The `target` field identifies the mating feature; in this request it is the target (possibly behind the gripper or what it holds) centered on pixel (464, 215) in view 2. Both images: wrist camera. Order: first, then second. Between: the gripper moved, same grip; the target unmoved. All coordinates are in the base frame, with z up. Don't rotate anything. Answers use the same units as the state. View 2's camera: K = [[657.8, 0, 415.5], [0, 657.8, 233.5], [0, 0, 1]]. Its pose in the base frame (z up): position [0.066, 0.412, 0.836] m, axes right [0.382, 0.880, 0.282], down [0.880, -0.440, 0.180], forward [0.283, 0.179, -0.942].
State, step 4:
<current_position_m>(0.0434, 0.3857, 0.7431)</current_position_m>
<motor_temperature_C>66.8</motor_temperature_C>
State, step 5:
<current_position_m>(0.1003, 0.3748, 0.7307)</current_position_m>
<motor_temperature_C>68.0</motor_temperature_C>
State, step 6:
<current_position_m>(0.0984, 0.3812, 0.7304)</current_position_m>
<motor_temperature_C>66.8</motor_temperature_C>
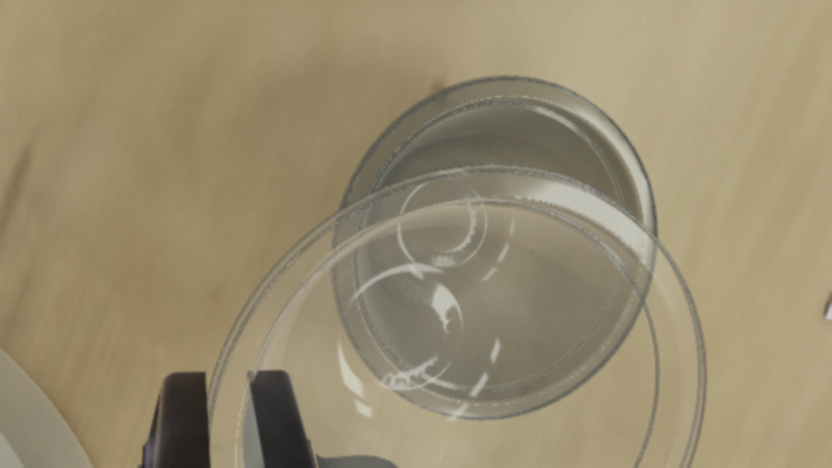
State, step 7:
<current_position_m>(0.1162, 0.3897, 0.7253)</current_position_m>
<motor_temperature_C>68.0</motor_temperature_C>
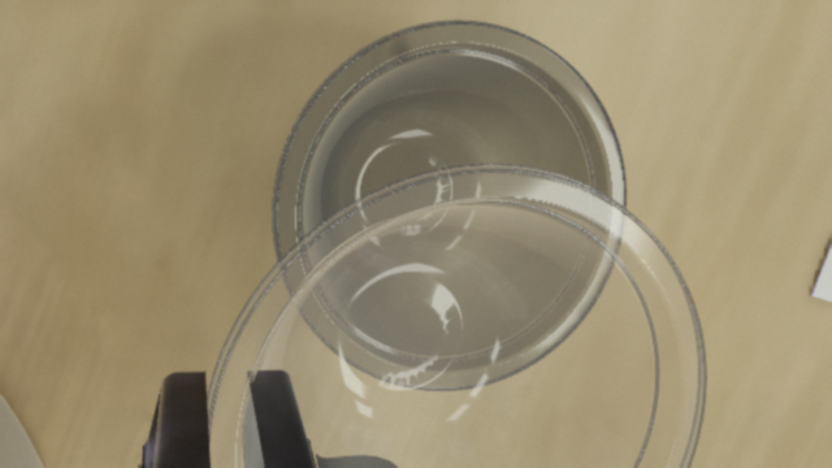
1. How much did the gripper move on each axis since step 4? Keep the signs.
(0.0728, 0.0040, -0.0178)
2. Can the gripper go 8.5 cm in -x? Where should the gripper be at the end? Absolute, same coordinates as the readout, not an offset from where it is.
(0.0312, 0.3897, 0.7253)
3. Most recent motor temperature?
68.0 C
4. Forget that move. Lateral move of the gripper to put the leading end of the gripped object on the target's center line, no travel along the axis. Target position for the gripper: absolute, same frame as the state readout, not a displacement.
(0.0954, 0.4167, 0.7253)
